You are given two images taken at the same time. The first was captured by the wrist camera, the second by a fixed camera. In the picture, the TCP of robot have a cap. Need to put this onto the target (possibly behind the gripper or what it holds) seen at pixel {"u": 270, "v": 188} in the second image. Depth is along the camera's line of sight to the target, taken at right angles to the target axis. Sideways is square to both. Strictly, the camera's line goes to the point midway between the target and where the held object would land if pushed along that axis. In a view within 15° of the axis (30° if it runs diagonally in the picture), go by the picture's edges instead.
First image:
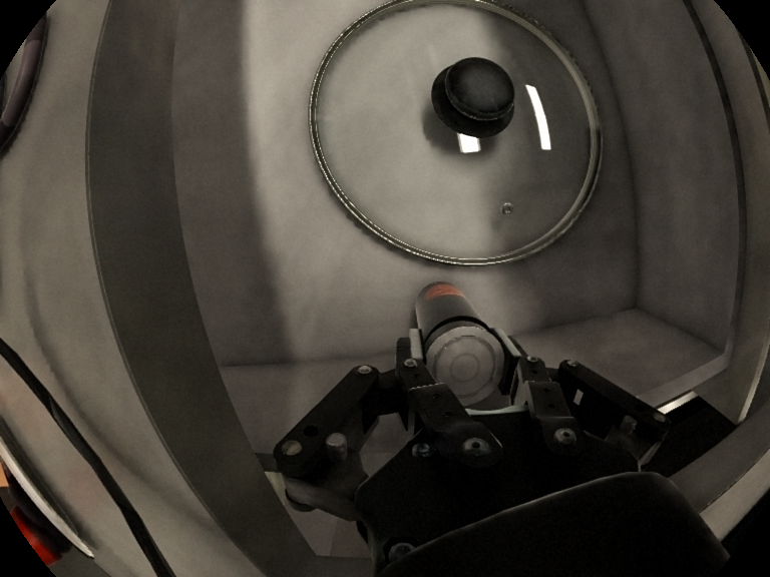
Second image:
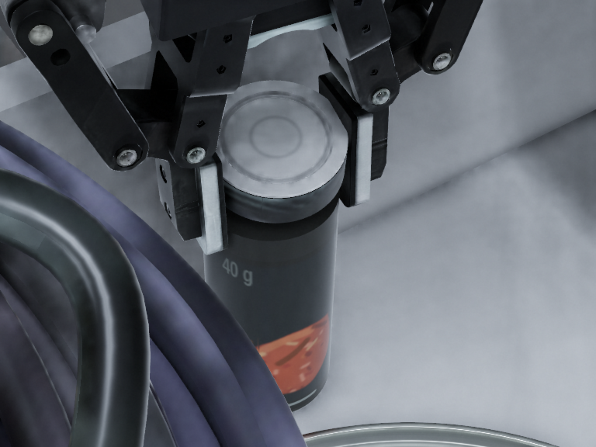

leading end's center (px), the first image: [459, 359]
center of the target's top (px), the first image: [459, 351]
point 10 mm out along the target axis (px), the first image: [463, 359]
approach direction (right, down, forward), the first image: [0.05, -0.23, 0.97]
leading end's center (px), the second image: [273, 164]
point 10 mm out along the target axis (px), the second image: [270, 163]
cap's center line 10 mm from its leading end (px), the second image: [275, 142]
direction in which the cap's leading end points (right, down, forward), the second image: [-0.05, 0.55, 0.83]
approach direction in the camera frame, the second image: [-0.02, 0.66, 0.75]
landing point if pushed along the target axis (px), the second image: [273, 184]
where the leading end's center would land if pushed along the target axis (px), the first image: [456, 352]

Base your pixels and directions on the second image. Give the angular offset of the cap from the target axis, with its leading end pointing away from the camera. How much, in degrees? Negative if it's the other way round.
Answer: 8

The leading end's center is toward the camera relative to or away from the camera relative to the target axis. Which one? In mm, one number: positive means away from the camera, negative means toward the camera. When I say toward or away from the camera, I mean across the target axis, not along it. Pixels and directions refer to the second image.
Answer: 1.3

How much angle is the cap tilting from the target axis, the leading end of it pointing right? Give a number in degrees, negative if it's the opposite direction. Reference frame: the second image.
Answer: -2

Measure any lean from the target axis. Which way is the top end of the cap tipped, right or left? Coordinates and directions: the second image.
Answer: It's tipped right.

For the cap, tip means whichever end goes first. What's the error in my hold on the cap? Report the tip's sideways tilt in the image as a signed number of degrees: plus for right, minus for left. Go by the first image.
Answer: -4°

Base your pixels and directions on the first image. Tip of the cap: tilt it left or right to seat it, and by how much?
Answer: Right by 4°
